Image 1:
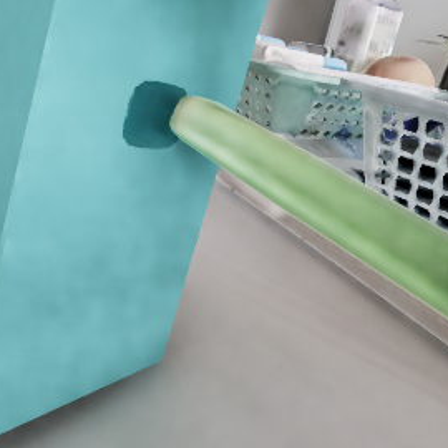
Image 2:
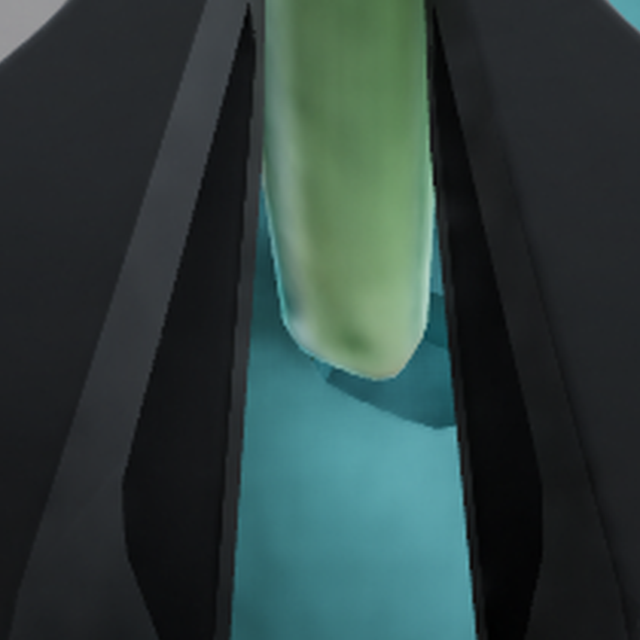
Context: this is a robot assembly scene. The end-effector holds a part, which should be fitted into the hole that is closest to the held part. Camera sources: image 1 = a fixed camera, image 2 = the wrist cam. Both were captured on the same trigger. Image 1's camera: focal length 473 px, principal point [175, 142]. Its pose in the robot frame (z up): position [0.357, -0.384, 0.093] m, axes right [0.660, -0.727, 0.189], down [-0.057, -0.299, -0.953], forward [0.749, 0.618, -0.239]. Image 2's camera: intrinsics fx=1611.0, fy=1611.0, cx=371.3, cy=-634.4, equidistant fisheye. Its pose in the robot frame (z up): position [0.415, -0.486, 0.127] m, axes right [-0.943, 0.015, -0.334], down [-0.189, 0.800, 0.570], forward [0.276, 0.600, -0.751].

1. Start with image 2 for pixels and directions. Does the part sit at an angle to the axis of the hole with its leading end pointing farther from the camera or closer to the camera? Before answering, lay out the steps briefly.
Leading end at [356, 342]
50 mm back along its center line: [343, 37]
If it were straight, that would be at [341, 146]
The difference has a component of 115.5 px farther from the camera
At about 10.72 px/mm, that's 115.5 / 10.72 = 10.8 mm
Its rear end leans asin(10.8 / 50) = 12° that way, so its leading end points closer to the camera
=> closer
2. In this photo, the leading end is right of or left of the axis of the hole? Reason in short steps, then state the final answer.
Leading end at [356, 342], hole at [409, 350]
Gap along the axis ≈ 3.3 mm
Pushed straight in, it lands at [356, 351]
Its miss has a component of 52.4 px left
Scale that way ≈ 9.53 px/mm
Offset = 52.4 / 9.53 = 5.5 mm
=> left
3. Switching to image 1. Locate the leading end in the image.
[185, 111]
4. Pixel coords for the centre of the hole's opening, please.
[157, 116]
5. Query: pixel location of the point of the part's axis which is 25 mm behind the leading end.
[279, 169]
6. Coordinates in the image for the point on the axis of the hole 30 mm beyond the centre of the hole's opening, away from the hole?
[275, 160]
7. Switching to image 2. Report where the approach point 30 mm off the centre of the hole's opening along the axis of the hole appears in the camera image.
[410, 252]
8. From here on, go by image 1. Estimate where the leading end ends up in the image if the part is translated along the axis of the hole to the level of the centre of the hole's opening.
[175, 107]
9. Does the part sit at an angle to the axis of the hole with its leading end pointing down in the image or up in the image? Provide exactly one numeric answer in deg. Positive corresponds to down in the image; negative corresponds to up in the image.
-10
